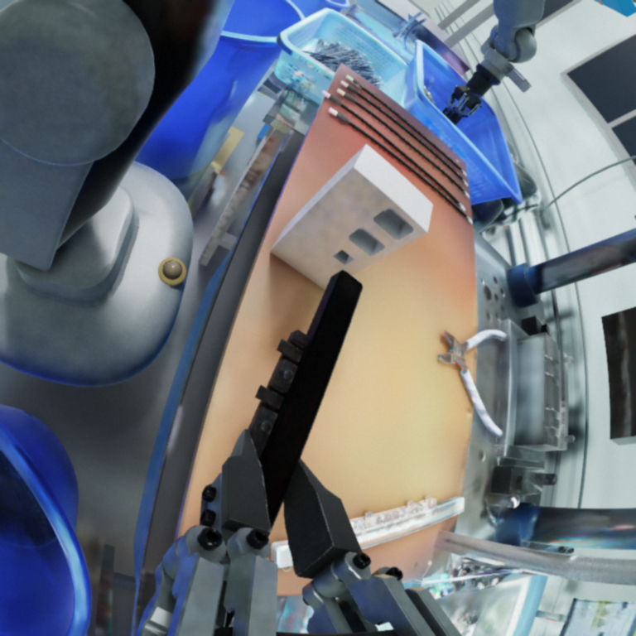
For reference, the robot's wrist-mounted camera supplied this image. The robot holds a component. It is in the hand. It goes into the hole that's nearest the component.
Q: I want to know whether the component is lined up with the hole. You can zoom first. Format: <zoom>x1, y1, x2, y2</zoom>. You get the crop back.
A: <zoom>270, 180, 460, 370</zoom>
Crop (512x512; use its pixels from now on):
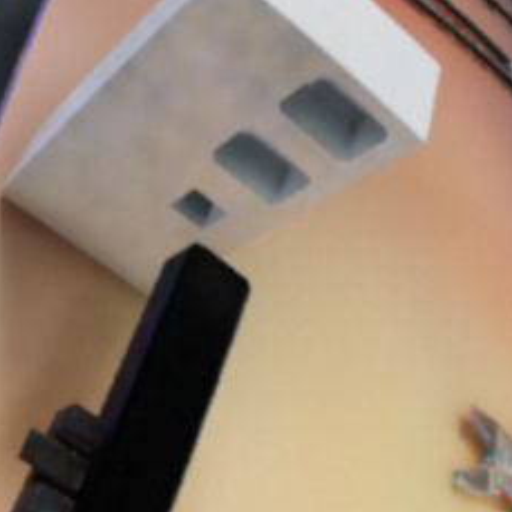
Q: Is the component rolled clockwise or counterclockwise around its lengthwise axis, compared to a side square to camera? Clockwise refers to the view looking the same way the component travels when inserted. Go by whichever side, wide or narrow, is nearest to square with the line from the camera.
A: clockwise
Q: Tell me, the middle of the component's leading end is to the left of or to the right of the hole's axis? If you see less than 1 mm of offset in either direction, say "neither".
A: left
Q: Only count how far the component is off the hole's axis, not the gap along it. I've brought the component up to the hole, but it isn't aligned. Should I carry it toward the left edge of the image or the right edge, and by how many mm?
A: The right edge, 2.0 mm
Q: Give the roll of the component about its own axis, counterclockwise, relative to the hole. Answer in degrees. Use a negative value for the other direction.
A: -1
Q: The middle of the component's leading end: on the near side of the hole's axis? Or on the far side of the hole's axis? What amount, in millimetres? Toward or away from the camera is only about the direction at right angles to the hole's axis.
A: 3.5 mm to the far side
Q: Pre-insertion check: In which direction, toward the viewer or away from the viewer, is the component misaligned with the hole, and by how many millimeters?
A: Away from the viewer, 3.5 mm
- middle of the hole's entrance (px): [260, 168]
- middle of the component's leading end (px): [211, 268]
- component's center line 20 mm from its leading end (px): [180, 347]
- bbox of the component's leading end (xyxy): [166, 235, 256, 298]
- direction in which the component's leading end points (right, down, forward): [0.34, -0.81, 0.48]
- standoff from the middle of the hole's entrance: 27.0 mm
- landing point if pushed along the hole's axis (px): [247, 175]
